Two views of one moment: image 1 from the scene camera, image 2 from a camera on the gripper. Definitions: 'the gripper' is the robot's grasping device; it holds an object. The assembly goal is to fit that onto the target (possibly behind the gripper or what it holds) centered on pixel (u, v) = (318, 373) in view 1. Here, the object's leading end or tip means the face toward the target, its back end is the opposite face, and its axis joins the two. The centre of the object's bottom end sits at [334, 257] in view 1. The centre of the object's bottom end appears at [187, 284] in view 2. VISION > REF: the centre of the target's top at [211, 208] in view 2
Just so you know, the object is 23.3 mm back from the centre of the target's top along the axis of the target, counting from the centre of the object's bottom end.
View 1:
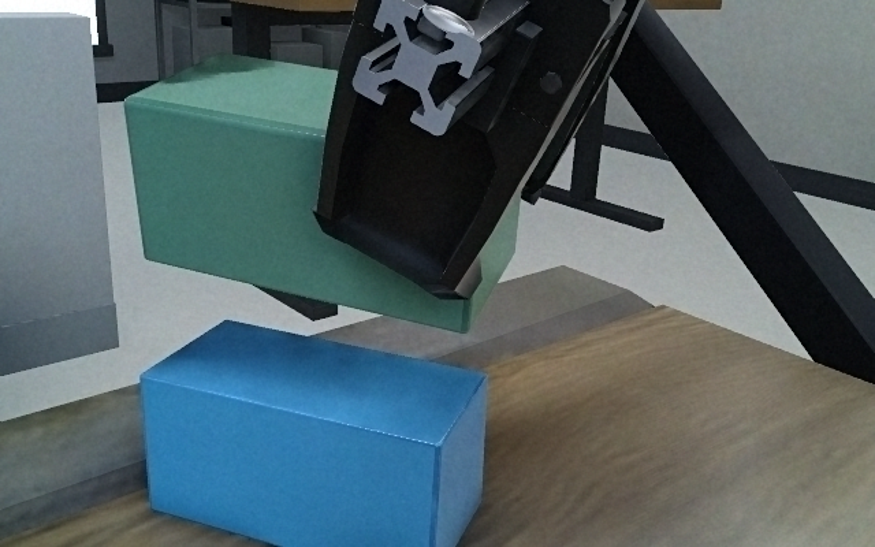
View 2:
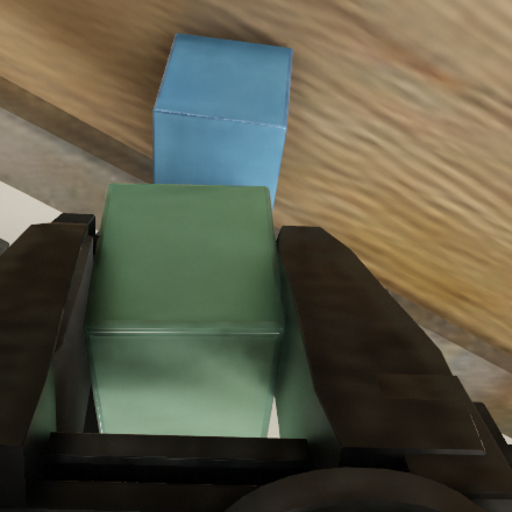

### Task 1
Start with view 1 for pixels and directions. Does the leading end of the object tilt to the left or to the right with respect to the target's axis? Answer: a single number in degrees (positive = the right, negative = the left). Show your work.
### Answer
Leading end at [334, 257]
30 mm back along its center line: [332, 98]
If it were straight, that would be at [335, 90]
The difference has a component of 3.4 px to the left
At about 6.01 px/mm, that's 3.4 / 6.01 = 0.6 mm
Its back end leans asin(0.6 / 30) = 1° that way, so its leading end points to the right
Answer: 1
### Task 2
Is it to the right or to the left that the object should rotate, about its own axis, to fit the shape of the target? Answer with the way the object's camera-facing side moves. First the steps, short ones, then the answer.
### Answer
Across its leading end, its midline runs from [189, 225] to [494, 291]
Matched to the target, that would run from [191, 223] to [492, 294]
So it's rolled about 2° to the right
Answer: left
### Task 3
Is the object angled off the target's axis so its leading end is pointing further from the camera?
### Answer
yes
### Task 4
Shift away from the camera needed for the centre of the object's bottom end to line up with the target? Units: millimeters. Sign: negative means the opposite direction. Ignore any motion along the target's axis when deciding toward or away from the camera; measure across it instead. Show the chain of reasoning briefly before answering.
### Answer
View 1: leading end at [334, 257], target at [318, 373]
View 2: leading end at [187, 284], target at [211, 208]
Let g be the gap along the axis, d the offset away from view 1's camera, and s the offset to the right in view 1
s ≈ 2.9 mm
In view 1 it looks 21.0 mm out along the axis: 0.89 g + 0.45 d = 21.0
In view 2 it looks -1.9 mm across the axis (right is positive): -0.86 d - 0.52 s = -1.9
Solving: g = 23.4 mm, d = 0.5 mm
Answer: -0.5
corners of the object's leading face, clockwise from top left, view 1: [141, 260], [230, 195], [516, 253], [468, 337]
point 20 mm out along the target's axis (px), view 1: [318, 275]
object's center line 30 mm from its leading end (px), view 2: [183, 431]
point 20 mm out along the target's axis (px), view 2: [197, 279]
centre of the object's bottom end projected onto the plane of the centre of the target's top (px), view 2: [205, 201]
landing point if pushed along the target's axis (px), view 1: [333, 372]
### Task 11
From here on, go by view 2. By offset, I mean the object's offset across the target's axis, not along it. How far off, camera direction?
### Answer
2.2 mm too close to the camera.
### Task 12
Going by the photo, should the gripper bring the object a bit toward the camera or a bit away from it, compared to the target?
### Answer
A bit away from the camera, 2.2 mm.
